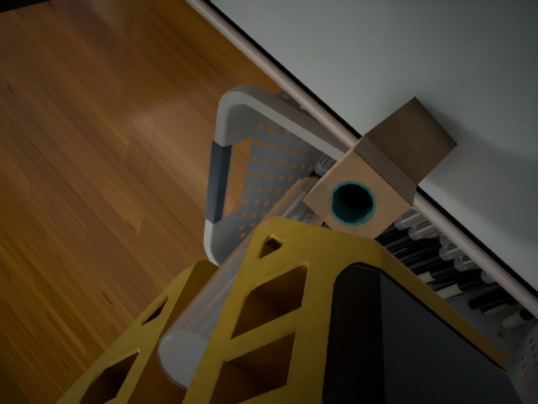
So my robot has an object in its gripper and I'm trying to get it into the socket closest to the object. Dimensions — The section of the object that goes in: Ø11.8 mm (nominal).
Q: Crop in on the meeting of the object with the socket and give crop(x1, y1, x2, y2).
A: crop(240, 80, 420, 260)
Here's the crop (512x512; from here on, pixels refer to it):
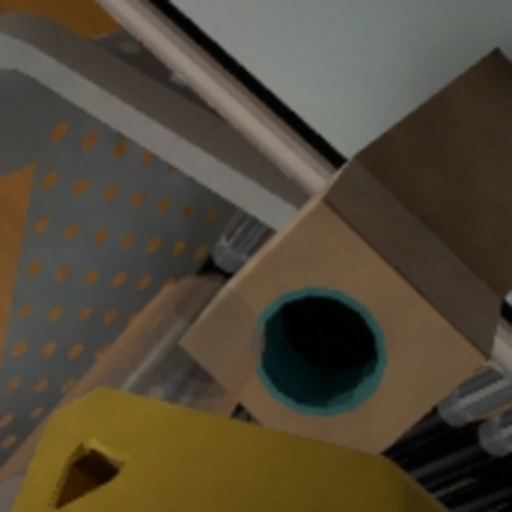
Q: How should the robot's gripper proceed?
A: Shift the object 7.6 mm right and 7.8 mm down in the image. Then push it straight in.
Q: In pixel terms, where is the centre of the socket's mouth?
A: (317, 352)
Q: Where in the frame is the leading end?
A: (208, 328)
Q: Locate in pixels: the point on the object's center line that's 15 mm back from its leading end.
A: (166, 385)
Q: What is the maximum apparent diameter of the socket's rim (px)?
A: 121 px
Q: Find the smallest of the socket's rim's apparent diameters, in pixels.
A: 110 px
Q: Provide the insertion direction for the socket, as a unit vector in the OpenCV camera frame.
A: [0.32, -0.33, 0.89]
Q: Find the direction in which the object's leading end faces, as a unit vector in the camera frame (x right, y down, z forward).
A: [0.32, -0.33, 0.89]
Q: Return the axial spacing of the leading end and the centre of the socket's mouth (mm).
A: 18.0 mm
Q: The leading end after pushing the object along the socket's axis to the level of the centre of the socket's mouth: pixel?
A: (250, 274)
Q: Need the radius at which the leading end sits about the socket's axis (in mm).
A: 10.9 mm
